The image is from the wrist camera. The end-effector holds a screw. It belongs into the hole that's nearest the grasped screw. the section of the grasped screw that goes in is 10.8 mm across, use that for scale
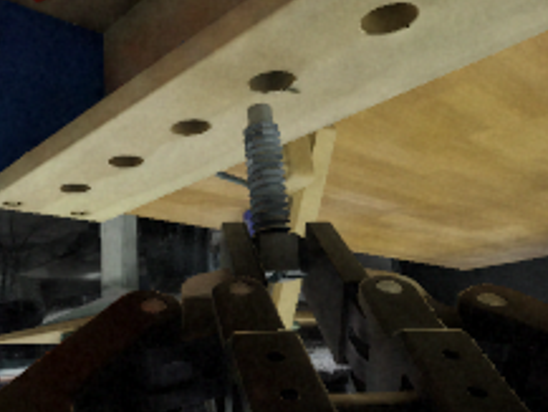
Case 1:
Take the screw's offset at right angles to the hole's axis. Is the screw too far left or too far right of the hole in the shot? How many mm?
Left, 4.7 mm
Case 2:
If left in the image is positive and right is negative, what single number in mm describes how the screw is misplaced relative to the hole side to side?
+4.7 mm
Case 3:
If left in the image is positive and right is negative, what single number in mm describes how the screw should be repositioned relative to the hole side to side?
-4.7 mm
